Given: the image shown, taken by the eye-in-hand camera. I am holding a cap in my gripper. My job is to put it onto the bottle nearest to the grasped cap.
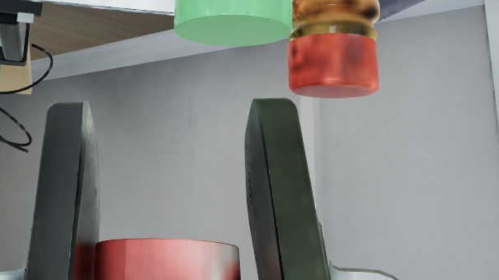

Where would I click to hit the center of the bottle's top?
(231, 32)
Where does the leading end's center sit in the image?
(166, 246)
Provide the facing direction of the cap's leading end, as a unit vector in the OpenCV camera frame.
[0.03, -0.90, 0.43]
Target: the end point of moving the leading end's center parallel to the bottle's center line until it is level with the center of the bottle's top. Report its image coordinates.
(174, 34)
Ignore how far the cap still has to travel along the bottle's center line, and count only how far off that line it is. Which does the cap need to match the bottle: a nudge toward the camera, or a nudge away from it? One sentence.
It needs a nudge toward the camera.
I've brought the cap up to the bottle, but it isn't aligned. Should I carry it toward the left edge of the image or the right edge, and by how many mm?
The right edge, 10.6 mm
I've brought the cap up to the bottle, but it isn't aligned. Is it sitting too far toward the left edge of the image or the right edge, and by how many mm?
The left edge, 10.6 mm
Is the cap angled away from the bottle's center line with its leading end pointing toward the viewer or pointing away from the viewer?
away
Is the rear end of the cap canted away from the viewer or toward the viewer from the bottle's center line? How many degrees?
toward, 11.1°
